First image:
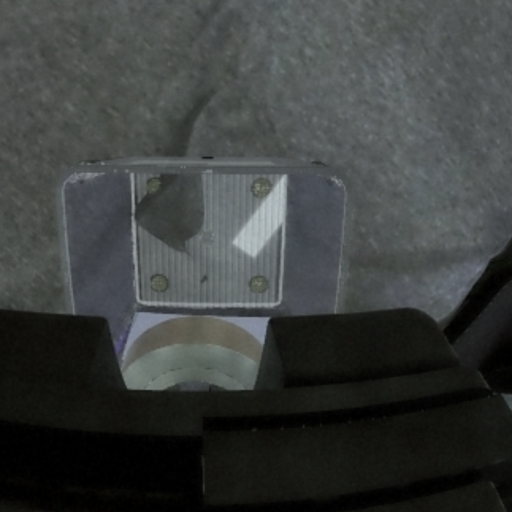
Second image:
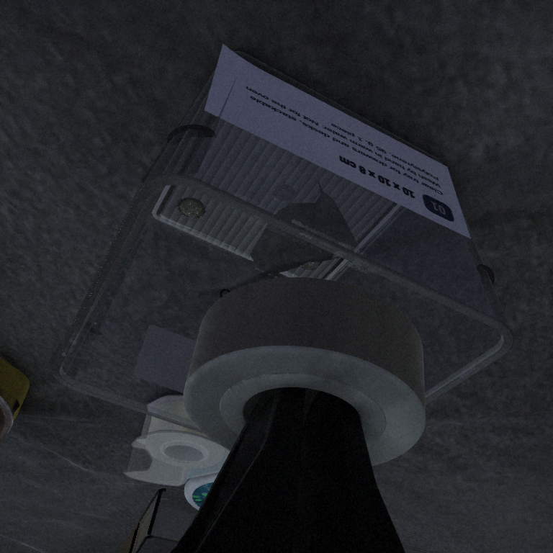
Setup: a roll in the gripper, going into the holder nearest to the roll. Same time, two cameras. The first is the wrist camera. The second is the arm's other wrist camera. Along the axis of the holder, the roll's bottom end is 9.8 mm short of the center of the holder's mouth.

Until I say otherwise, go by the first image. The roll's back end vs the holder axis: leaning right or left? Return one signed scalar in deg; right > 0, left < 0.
1.1

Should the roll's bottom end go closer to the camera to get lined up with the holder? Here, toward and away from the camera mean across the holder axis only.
Yes

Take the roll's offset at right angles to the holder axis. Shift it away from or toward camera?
Toward
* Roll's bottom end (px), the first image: (197, 379)
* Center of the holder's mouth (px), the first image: (202, 306)
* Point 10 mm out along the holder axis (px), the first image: (201, 320)
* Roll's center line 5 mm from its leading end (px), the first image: (197, 387)
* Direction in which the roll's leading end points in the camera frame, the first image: [0.00, -0.14, 0.99]
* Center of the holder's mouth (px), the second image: (260, 361)
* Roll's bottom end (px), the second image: (309, 350)
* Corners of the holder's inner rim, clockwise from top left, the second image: (159, 173), (517, 338), (318, 469), (53, 380)
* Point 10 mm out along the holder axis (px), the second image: (256, 392)
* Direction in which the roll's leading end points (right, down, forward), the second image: [0.12, -0.74, 0.66]
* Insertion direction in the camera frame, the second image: [0.10, -0.74, 0.66]
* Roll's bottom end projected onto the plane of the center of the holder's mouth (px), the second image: (311, 318)
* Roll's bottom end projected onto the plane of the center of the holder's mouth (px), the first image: (198, 364)
